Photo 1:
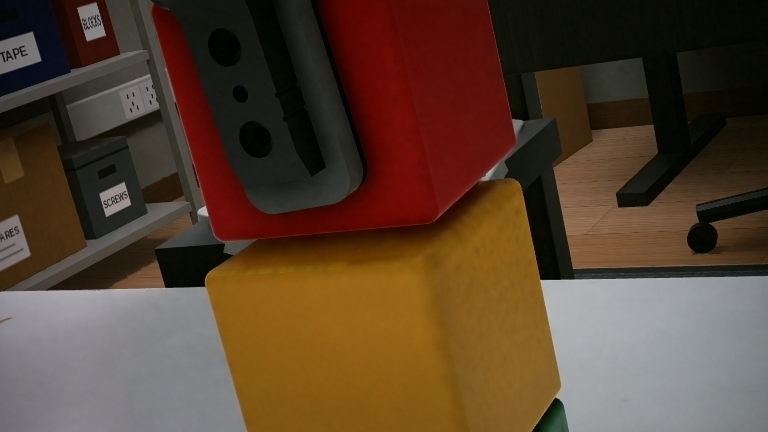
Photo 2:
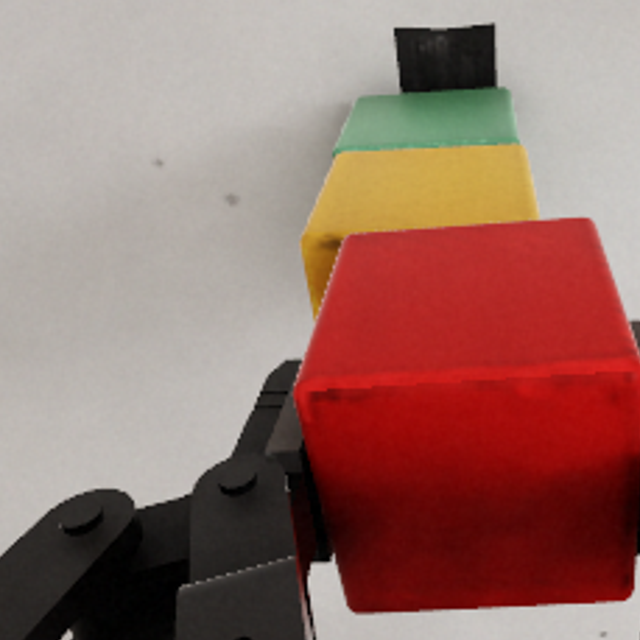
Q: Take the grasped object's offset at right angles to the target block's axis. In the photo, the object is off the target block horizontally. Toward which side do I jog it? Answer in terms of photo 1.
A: The left side
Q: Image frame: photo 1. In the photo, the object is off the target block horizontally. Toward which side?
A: The right side
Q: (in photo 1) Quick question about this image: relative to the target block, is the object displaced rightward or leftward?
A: It's displaced rightward.
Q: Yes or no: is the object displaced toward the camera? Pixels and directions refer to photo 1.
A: No
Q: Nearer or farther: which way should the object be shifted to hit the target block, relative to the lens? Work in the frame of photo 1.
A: Nearer
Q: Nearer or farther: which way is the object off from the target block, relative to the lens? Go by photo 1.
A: Farther
